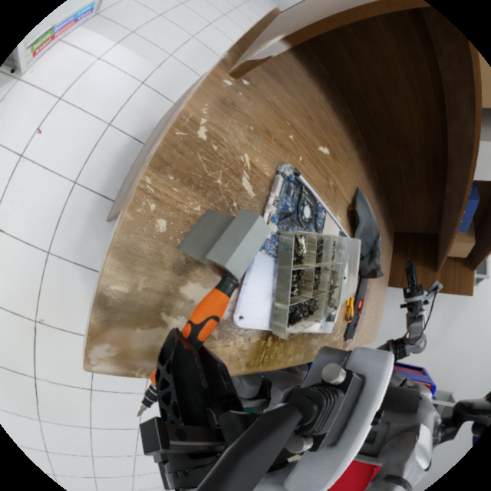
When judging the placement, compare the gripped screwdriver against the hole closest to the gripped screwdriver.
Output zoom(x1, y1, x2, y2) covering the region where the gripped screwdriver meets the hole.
zoom(160, 230, 300, 370)
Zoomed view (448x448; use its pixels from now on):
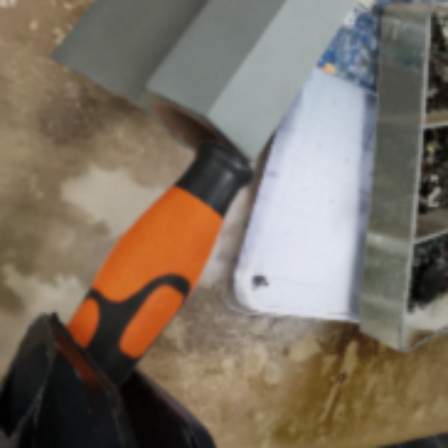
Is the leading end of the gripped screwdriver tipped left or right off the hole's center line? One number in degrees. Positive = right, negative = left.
0
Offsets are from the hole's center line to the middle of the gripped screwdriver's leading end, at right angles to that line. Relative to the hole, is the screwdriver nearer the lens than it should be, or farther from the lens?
Nearer
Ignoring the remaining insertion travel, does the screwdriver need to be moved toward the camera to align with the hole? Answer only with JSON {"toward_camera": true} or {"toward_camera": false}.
{"toward_camera": false}
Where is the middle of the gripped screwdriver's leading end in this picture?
(230, 155)
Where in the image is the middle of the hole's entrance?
(192, 132)
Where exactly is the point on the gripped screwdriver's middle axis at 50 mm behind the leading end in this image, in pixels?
(110, 332)
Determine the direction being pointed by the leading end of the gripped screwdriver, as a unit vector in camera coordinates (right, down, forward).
[0.52, -0.75, 0.40]
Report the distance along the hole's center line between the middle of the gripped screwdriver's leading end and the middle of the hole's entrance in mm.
2.3 mm
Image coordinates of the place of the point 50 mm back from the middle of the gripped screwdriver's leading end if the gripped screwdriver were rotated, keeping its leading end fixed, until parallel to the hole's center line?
(110, 333)
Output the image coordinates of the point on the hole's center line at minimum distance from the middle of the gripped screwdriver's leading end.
(187, 140)
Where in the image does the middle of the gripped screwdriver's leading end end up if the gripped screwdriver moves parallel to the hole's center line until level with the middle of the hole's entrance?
(235, 147)
